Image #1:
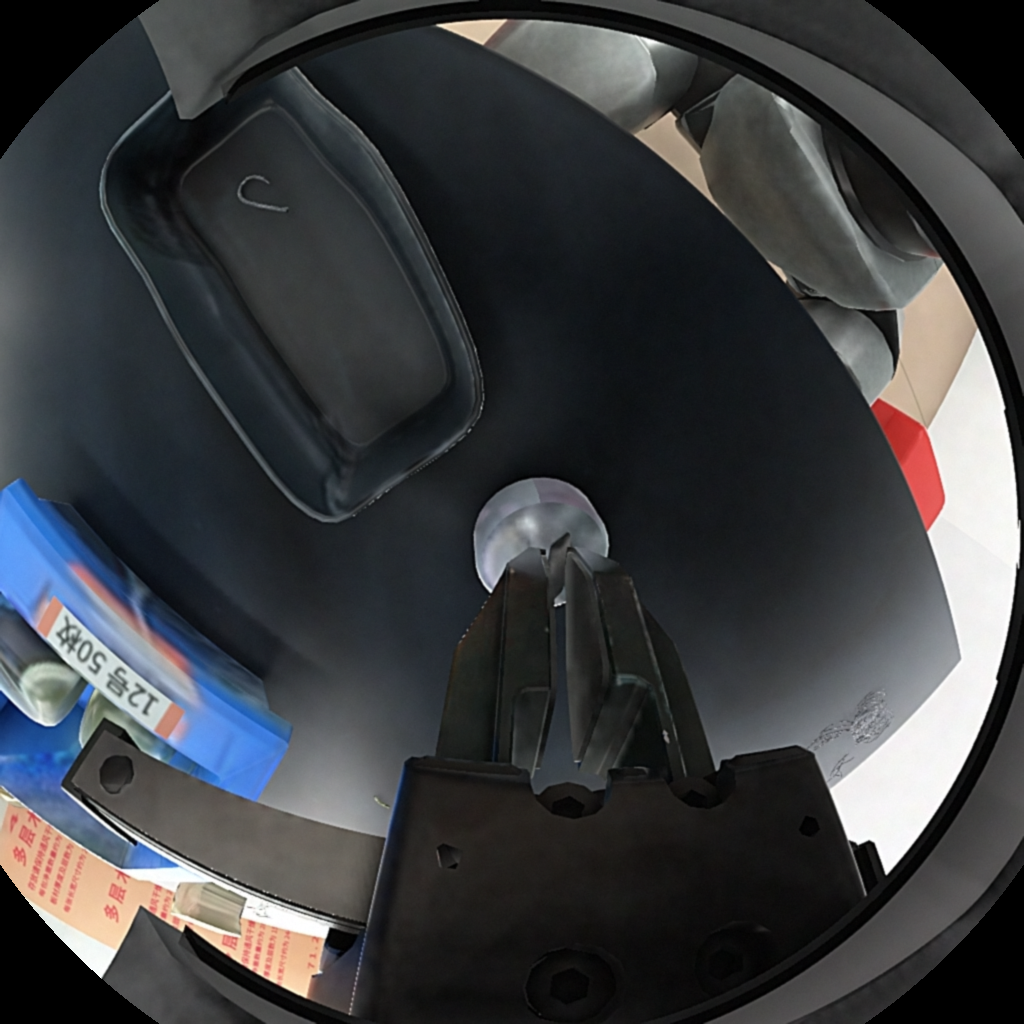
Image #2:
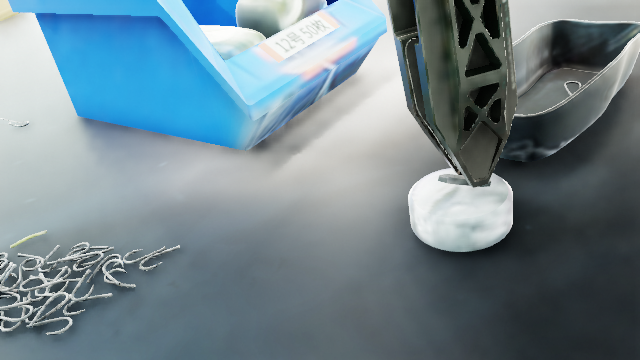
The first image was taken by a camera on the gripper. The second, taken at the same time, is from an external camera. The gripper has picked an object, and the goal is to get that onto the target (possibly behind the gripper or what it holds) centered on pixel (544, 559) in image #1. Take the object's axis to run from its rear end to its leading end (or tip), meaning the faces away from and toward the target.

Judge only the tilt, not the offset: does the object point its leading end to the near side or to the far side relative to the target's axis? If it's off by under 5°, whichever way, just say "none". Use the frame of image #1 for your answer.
far side
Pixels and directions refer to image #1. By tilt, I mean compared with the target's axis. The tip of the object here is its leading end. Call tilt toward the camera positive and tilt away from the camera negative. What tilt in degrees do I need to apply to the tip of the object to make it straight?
+21°
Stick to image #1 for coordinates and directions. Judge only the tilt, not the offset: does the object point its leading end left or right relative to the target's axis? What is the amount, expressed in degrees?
right, 1°
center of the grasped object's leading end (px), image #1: (557, 566)
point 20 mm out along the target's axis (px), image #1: (560, 606)
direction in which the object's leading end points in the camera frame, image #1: [0.02, -0.13, 0.99]
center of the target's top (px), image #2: (459, 191)
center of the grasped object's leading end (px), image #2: (463, 183)
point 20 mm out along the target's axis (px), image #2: (456, 142)
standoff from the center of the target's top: 0.0046 m
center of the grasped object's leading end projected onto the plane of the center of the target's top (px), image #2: (464, 194)
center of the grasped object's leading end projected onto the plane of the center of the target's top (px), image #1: (554, 556)
